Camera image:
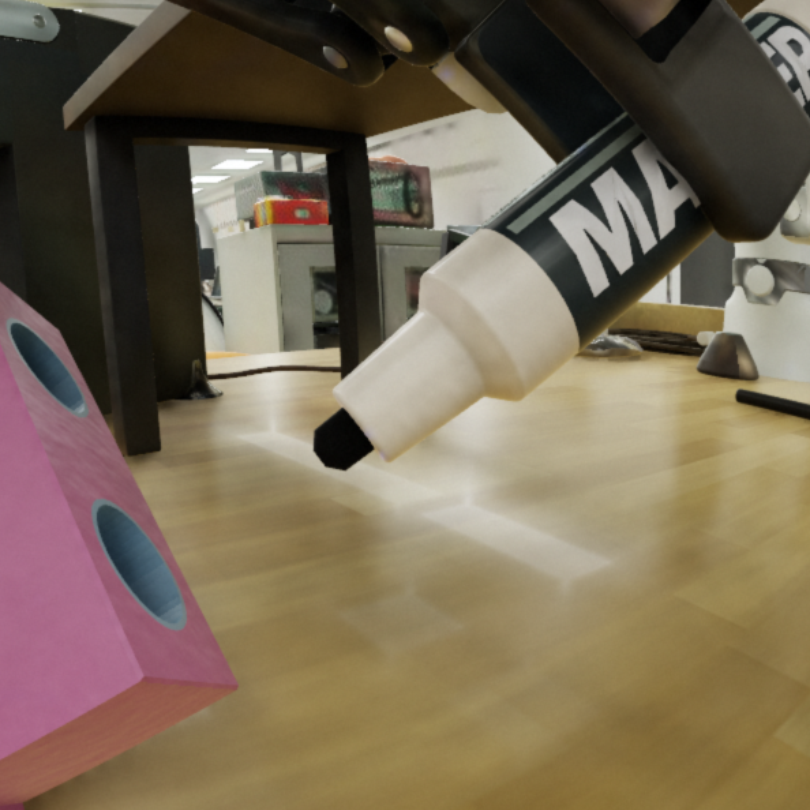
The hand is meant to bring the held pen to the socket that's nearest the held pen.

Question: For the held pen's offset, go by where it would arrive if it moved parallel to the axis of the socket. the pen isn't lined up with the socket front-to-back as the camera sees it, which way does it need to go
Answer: back, away from the camera
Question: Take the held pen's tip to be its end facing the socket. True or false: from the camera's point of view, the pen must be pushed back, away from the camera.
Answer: True
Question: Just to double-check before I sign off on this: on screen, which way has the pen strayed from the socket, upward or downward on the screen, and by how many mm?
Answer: Downward, 2 mm
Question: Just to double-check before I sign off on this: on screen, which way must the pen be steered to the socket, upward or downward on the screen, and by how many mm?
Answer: Upward, 2 mm
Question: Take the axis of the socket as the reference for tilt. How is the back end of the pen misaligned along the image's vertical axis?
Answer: Tilted up
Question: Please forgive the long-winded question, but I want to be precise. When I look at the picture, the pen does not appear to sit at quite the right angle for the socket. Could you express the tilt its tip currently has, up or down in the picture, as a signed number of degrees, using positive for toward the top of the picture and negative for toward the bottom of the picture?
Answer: -3.5°
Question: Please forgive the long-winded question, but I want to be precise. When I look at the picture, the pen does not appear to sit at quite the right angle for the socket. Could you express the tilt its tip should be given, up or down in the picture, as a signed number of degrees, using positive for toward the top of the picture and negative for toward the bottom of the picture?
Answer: +3.5°
